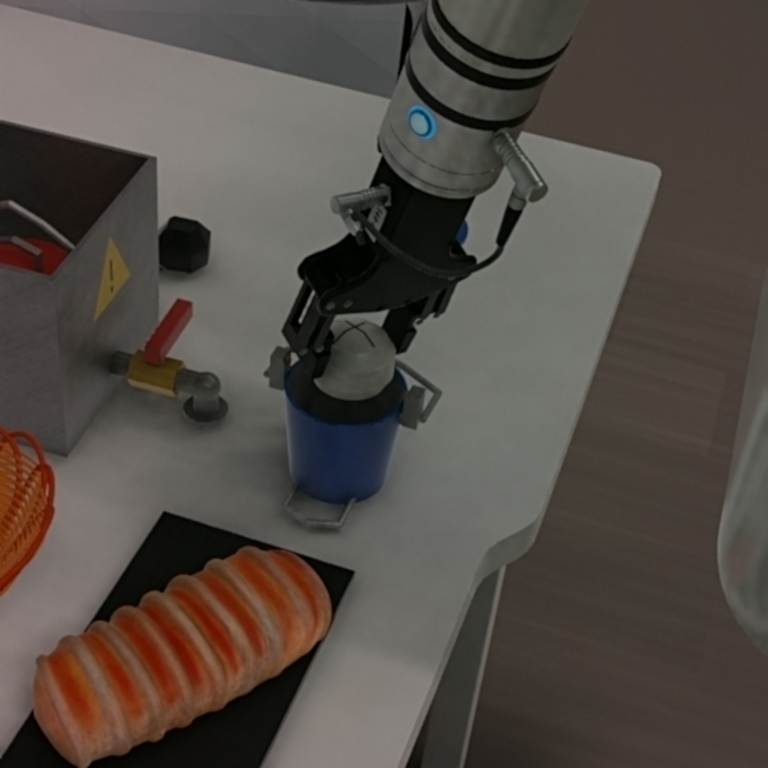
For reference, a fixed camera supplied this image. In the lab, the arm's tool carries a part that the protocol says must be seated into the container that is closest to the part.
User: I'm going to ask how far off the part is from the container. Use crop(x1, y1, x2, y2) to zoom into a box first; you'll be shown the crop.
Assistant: crop(210, 280, 430, 500)
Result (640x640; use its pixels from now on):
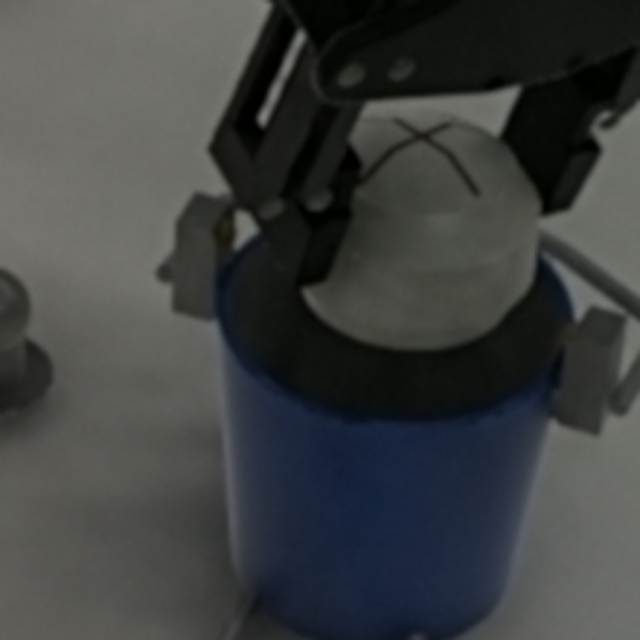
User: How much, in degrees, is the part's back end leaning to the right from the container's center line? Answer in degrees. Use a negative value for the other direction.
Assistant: 0
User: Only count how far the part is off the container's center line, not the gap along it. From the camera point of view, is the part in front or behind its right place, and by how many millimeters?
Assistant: In front, 2.4 mm
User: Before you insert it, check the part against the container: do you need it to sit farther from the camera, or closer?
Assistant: Farther
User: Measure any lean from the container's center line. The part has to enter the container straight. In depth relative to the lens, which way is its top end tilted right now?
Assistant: Away from the lens
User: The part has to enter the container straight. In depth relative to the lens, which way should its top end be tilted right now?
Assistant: Toward the lens
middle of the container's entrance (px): [396, 309]
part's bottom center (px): [405, 293]
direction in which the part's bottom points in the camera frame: [-0.10, 0.82, 0.57]
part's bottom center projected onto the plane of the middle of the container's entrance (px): [403, 318]
